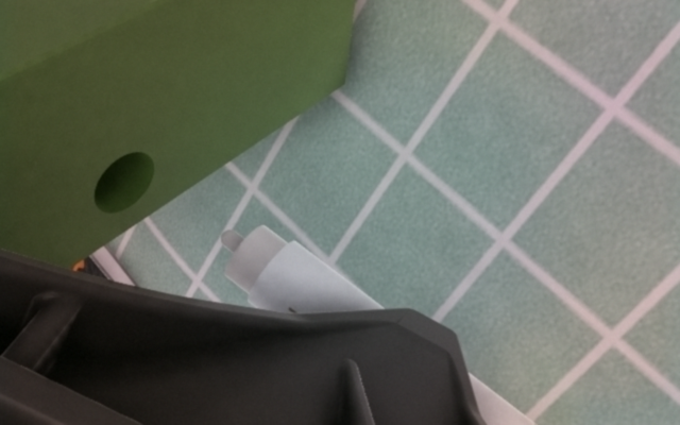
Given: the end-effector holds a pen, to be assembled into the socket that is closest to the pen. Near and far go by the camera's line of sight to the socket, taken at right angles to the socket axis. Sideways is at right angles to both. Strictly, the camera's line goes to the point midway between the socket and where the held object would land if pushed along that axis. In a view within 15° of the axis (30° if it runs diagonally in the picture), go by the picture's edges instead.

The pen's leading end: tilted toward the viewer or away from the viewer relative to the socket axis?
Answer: toward

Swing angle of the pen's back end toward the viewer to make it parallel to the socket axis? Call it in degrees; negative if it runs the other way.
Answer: 12

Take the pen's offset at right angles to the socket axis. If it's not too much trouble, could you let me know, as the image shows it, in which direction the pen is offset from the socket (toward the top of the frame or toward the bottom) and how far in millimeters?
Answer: Toward the top of the frame, 5.1 mm

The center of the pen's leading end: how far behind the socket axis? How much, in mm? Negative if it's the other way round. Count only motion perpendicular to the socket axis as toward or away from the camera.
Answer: -5.9

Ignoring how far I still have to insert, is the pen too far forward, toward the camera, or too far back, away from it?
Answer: It's too far forward.
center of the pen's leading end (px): [222, 233]
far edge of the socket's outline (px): [142, 196]
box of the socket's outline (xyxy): [94, 152, 154, 213]
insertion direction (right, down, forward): [-0.75, -0.55, 0.37]
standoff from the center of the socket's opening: 31.1 mm
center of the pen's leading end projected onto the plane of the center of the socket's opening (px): [127, 155]
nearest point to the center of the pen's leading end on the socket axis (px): [217, 260]
